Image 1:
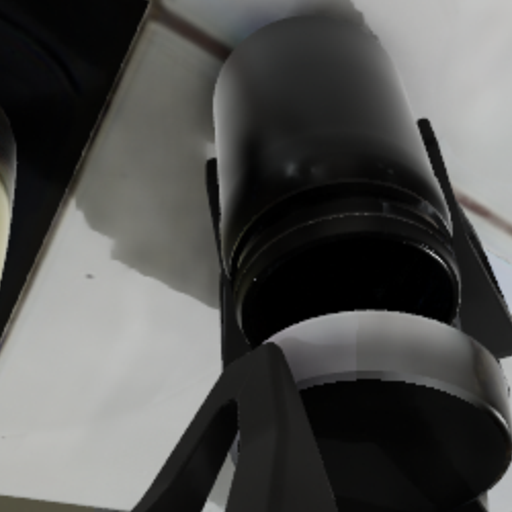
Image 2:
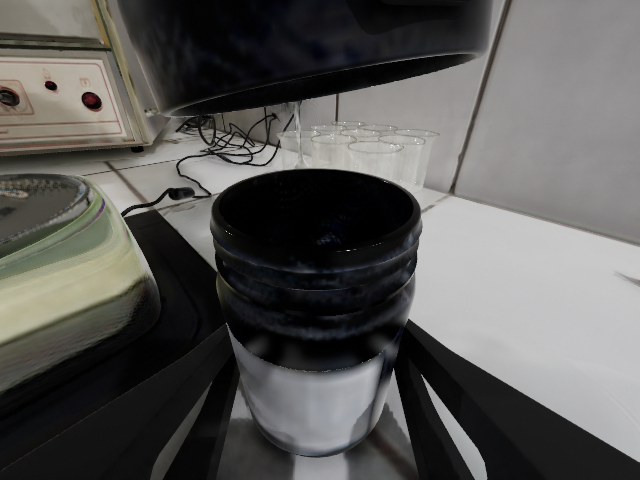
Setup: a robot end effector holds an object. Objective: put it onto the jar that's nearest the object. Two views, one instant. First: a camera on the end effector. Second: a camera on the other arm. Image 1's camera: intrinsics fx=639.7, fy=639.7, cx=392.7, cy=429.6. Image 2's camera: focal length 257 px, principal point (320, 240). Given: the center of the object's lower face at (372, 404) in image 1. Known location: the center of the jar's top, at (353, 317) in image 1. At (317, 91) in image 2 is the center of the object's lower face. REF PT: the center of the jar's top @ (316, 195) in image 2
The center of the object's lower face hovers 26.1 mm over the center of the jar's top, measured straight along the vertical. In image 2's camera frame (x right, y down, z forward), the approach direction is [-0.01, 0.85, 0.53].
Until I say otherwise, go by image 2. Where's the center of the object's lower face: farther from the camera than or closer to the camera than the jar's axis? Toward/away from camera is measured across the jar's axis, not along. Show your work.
Image 2: leading end at (317, 91), jar at (316, 195)
Image 1: leading end at (372, 404), jar at (353, 317)
Let g be the gap along the axis, d the offset away from image 2's camera, and s the offset to the right in image 2
s ≈ 0.3 mm
In image 2 it looks 23.2 mm out along the axis: 0.93 g + 0.37 d = 23.2
In image 1 it looks 21.4 mm out along the axis: 0.75 g - 0.66 d - 0.03 s = 21.4
Solving: g = 26.1 mm, d = -2.8 mm
Answer: closer
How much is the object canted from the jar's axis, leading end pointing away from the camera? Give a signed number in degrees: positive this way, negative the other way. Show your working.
Leading end at (317, 91)
10 mm back along its center line: (309, 37)
If it were straight, that would be at (317, 35)
The difference has a component of 0.6 px farther from the camera
At about 0.71 px/mm, that's 0.6 / 0.71 = 0.8 mm
Its back end leans asin(0.8 / 10) = 5° that way, so its leading end points closer to the camera
Answer: -5
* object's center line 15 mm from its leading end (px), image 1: (372, 456)
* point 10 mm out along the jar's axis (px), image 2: (316, 160)
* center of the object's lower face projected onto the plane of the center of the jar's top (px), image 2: (317, 199)
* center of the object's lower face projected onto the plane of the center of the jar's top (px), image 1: (356, 324)
